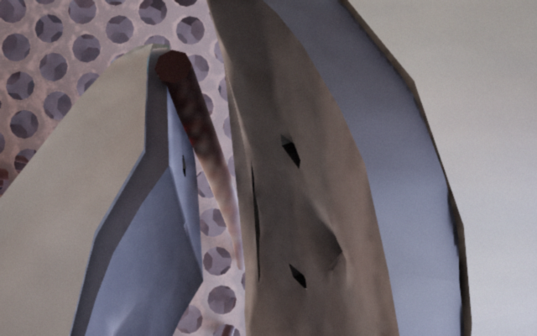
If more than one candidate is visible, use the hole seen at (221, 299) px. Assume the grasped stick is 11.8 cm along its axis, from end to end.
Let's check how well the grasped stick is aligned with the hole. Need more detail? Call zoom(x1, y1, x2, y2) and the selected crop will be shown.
zoom(170, 176, 330, 336)
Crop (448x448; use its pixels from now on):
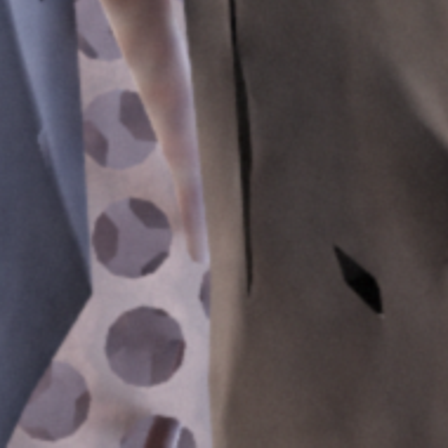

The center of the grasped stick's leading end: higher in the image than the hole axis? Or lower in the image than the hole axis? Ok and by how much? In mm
Higher, 10.3 mm

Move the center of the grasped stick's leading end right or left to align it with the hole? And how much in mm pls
Left, 6.0 mm

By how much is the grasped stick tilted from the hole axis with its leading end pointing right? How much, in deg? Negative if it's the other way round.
0

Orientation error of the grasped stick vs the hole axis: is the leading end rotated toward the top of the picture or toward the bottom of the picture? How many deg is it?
Down, 16 degrees
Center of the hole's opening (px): (145, 346)
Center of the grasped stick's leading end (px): (202, 249)
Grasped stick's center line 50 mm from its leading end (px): (167, 145)
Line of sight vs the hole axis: 12 degrees
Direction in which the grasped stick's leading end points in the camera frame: [0.01, 0.30, 0.96]

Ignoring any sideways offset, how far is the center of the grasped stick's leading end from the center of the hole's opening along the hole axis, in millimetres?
Unclear when looking along the axis: probably 0 to 10 mm. A side view would settle it.
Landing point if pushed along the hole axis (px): (205, 242)
